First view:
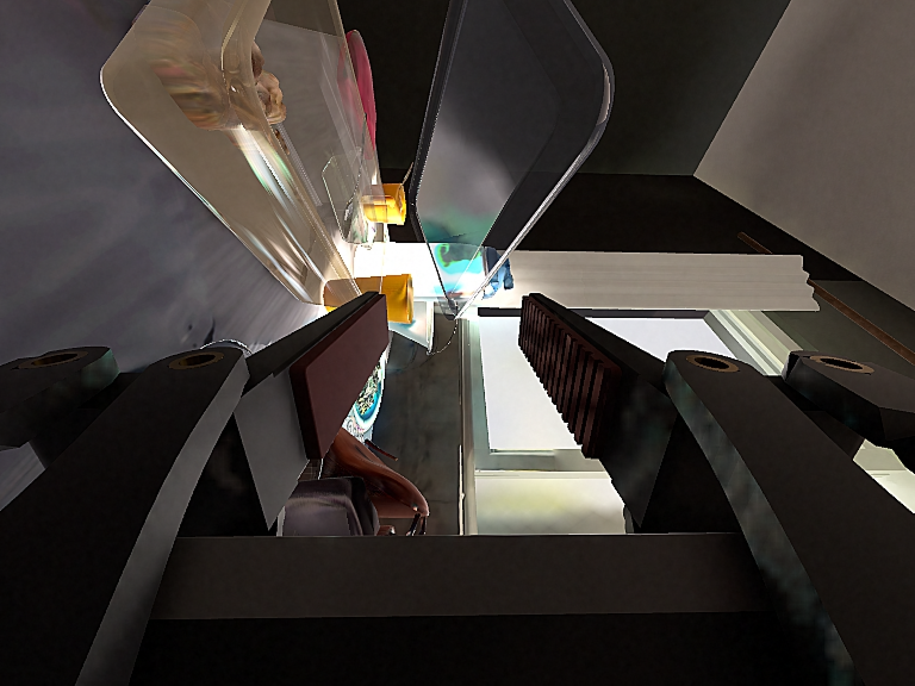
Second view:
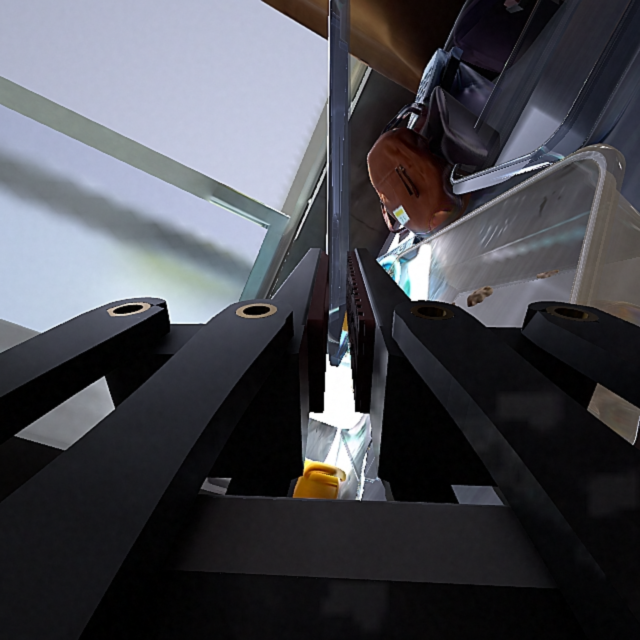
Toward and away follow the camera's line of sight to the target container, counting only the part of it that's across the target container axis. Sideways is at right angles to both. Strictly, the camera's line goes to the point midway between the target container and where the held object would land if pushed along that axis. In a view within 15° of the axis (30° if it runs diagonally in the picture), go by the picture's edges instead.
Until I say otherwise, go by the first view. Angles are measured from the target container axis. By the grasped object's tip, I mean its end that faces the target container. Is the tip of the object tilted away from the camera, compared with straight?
No
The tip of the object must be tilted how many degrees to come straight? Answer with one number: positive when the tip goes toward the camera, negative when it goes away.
-26°
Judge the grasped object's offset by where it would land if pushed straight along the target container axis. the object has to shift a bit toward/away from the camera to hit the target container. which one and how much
away, 18.5 mm
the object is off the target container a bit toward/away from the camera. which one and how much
toward, 18.5 mm
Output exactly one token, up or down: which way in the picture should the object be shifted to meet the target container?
down
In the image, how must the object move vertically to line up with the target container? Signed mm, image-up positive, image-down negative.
-3.3 mm
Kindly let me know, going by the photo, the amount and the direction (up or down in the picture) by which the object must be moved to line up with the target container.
Down, 3.3 mm
